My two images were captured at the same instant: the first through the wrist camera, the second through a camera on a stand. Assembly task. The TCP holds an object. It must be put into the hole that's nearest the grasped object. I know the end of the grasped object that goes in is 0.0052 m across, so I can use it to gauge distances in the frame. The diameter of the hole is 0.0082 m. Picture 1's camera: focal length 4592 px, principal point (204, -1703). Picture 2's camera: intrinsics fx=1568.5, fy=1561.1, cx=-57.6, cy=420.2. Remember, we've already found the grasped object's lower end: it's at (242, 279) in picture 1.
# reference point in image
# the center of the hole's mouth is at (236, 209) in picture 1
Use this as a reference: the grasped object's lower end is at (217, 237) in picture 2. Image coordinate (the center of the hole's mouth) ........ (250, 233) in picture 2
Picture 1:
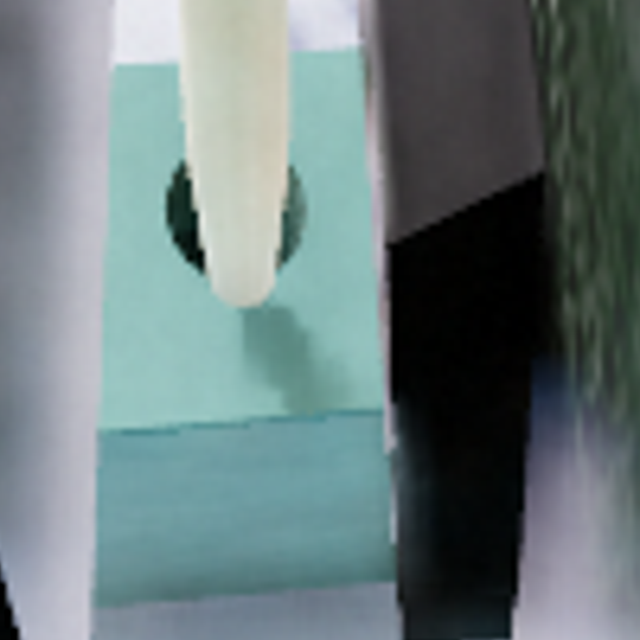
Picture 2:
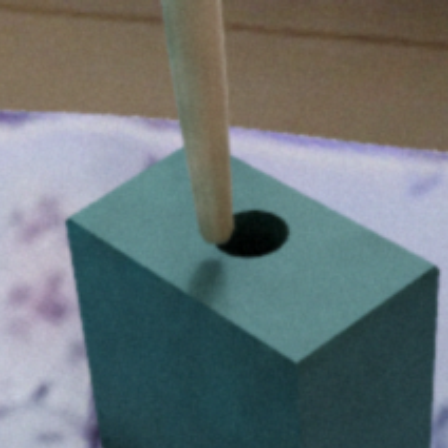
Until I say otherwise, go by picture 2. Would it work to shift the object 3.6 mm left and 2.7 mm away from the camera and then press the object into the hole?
No. That move goes the wrong way. Tilt the object's upper end 6.4° towards the camera, pivoting on its bottom. Move the object 3.6 mm right and 2.7 mm away from the camera. Then slide it straight in.
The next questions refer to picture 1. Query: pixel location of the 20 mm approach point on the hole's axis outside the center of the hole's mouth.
(271, 92)
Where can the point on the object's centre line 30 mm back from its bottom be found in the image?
(236, 77)
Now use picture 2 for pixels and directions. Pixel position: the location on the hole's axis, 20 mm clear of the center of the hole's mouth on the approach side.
(241, 80)
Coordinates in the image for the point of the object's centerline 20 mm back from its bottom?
(198, 70)
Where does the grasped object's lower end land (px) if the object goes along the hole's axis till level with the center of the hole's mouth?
(218, 252)
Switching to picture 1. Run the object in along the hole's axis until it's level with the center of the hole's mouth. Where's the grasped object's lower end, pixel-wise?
(238, 291)
